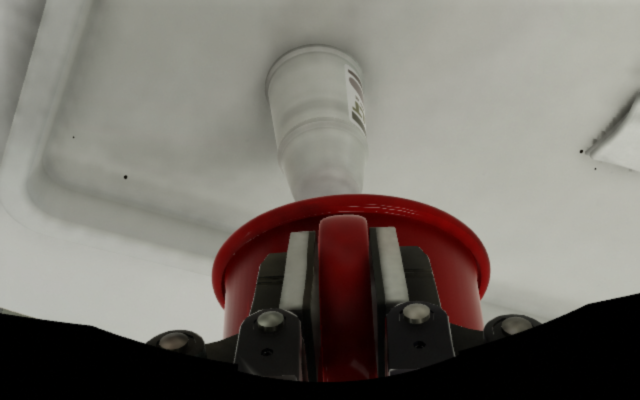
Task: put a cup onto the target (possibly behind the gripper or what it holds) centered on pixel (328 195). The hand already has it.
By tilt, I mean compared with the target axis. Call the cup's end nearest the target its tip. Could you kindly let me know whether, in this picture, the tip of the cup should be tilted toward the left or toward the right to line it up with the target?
The tip should be tilted toward the left.

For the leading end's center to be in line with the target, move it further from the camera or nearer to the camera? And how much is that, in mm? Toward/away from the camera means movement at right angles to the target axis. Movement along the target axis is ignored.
8 mm further

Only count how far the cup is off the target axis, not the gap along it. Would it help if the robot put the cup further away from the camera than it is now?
Yes

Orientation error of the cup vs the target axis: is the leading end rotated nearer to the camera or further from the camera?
nearer

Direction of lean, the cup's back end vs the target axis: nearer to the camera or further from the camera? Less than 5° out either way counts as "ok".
further

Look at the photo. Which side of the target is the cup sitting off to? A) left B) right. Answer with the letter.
B

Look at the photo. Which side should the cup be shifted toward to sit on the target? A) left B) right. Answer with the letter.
A
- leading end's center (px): [349, 275]
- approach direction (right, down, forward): [-0.07, -0.70, 0.71]
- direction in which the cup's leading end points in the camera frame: [-0.01, -0.78, 0.63]
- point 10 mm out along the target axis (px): [330, 214]
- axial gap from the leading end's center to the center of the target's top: 47 mm
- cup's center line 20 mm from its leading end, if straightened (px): [355, 324]
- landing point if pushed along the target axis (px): [338, 179]
